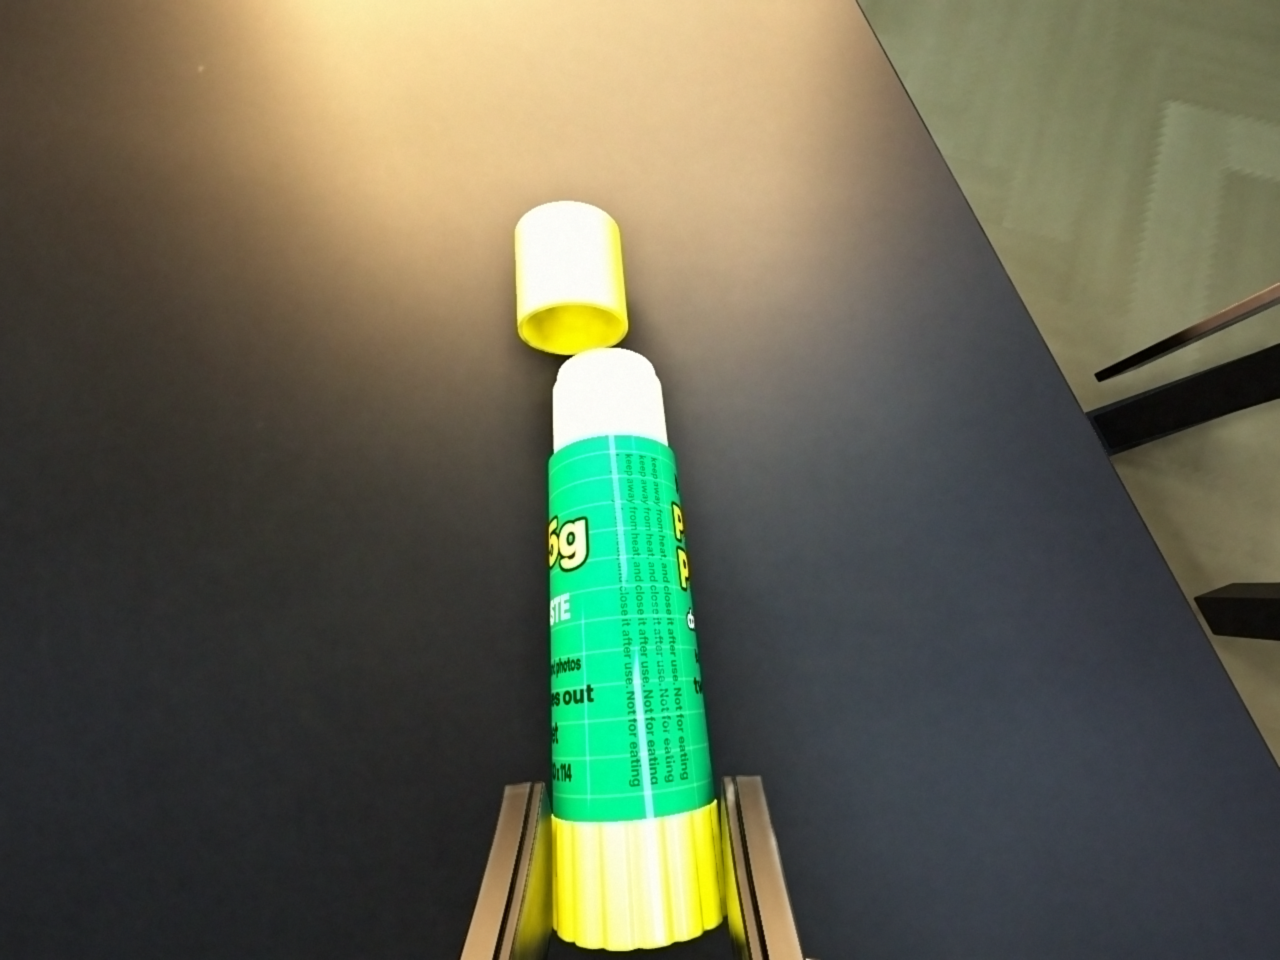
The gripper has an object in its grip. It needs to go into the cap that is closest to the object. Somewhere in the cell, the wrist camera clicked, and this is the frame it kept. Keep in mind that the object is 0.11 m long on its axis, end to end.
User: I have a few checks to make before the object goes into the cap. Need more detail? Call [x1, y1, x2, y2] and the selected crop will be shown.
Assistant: [290, 220, 1030, 960]
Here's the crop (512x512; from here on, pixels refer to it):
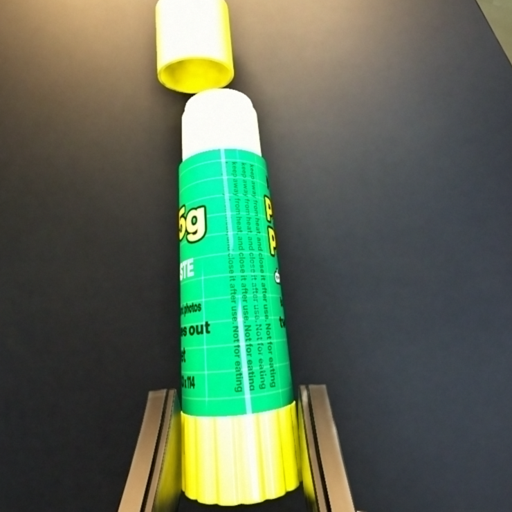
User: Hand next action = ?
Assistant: Swing the object's tail end 12 degrees further from the camera, pivoting on its leading end. Shift the object 7.8 mm to the left and 9.4 mm further from the camera. Then guide it straight in.
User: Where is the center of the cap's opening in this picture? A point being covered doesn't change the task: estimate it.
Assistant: [196, 77]
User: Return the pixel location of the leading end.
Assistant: [218, 108]
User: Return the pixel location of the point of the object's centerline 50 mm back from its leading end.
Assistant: [227, 242]
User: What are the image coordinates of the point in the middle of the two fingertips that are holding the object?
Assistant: [239, 412]
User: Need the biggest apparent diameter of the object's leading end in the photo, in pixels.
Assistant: 68 px
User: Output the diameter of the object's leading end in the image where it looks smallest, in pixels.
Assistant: 39 px
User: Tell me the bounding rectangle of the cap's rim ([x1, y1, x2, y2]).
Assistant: [160, 58, 230, 92]
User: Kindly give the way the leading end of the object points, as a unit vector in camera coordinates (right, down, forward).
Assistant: [-0.08, -0.91, 0.40]
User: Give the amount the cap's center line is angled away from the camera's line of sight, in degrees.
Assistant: 63 degrees
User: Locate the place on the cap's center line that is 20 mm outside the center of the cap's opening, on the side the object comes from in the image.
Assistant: [199, 124]
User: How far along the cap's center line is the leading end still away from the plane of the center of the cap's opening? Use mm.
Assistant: 17.8 mm
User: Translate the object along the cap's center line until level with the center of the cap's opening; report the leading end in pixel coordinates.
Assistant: [215, 64]
